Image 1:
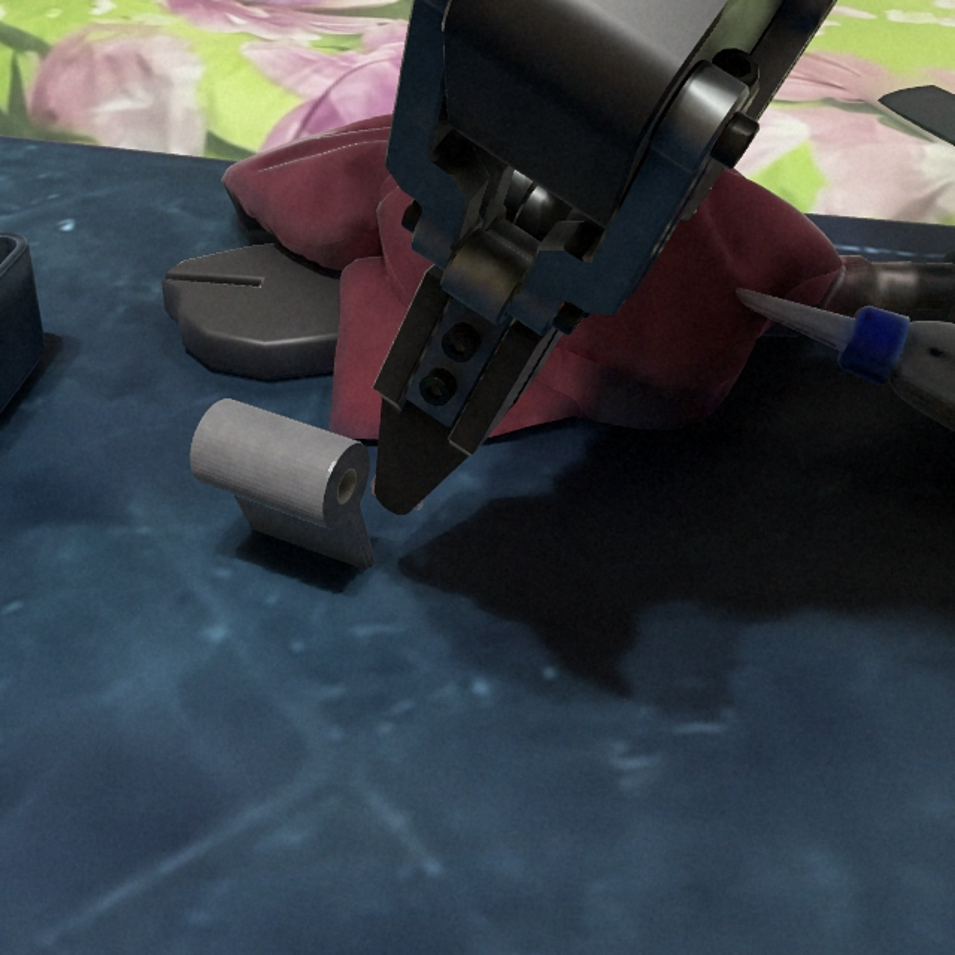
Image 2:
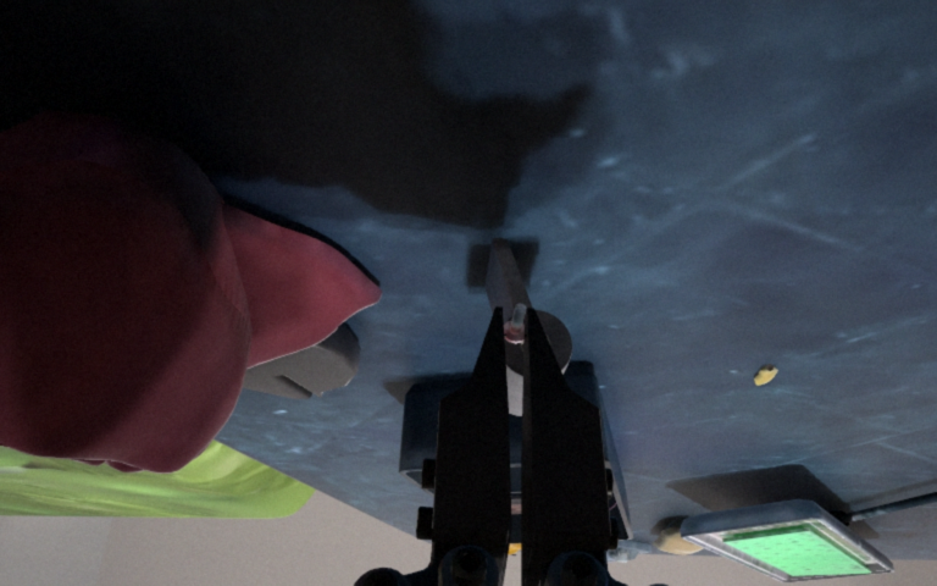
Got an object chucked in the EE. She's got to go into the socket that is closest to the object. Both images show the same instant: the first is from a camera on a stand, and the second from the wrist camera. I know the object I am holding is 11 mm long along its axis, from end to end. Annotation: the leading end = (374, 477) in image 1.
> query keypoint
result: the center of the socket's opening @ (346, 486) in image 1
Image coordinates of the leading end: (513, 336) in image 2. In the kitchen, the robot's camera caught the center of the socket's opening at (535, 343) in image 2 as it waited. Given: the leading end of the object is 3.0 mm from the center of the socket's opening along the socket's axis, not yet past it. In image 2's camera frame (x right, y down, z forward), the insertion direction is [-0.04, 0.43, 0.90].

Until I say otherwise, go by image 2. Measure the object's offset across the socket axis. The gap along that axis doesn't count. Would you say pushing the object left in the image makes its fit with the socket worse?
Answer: Yes
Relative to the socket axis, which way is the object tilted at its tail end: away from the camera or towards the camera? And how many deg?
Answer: away, 13.6°
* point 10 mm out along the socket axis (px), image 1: (393, 502)
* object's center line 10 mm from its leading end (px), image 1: (418, 503)
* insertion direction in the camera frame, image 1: [-0.90, -0.30, 0.32]
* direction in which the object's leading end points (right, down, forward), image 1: [-0.84, -0.50, 0.20]
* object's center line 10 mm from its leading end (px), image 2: (520, 309)
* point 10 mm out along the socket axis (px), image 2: (540, 327)
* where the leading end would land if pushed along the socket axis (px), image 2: (512, 340)
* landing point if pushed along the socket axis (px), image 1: (361, 472)
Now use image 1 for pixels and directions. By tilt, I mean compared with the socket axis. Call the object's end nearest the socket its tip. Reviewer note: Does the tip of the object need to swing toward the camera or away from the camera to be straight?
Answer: The tip needs to swing 7.3° away from the camera.
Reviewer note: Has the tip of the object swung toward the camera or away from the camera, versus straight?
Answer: The tip has swung 7.3° toward the camera.
